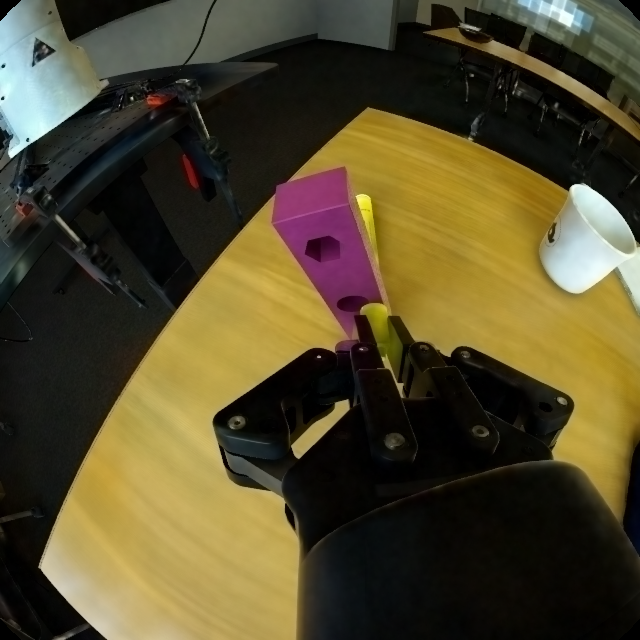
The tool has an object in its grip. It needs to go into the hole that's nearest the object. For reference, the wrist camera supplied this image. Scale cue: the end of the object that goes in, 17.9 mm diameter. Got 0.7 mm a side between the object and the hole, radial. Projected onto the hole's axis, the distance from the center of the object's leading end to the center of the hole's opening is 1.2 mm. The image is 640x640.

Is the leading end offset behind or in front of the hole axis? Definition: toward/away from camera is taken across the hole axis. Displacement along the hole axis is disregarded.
Behind

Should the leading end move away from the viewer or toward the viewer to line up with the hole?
Toward

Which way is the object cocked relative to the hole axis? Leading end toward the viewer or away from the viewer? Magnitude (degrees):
Away, 3°

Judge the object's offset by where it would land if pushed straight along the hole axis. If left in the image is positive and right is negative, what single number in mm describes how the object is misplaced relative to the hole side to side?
-11.7 mm

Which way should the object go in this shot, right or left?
It should go left.

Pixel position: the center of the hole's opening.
[353, 304]

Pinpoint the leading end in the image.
[373, 309]

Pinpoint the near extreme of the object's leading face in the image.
[373, 302]

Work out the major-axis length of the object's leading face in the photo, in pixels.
26 px

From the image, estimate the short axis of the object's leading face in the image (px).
14 px

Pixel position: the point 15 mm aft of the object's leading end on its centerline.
[375, 332]

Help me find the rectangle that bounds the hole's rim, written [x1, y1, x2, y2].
[336, 295, 369, 311]

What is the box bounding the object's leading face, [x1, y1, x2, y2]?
[360, 302, 386, 316]

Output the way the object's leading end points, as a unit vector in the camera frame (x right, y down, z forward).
[0.01, -0.87, 0.49]

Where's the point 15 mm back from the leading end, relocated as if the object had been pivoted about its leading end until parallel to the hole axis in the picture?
[375, 332]

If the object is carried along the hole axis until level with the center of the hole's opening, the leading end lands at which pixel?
[373, 308]

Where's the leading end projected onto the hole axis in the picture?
[353, 305]
